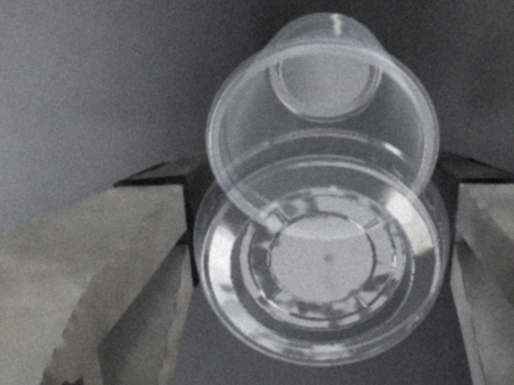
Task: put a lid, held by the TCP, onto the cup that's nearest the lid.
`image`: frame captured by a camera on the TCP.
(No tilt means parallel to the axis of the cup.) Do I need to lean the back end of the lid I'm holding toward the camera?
No.
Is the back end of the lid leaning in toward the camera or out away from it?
toward
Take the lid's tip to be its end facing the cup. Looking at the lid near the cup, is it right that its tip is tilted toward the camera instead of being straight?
No
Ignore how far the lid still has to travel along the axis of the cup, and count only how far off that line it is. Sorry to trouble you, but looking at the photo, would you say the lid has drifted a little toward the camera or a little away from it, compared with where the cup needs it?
away
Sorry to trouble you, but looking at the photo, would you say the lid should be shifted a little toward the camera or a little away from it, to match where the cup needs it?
toward
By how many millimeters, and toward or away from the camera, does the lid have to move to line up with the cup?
15.2 mm toward the camera.
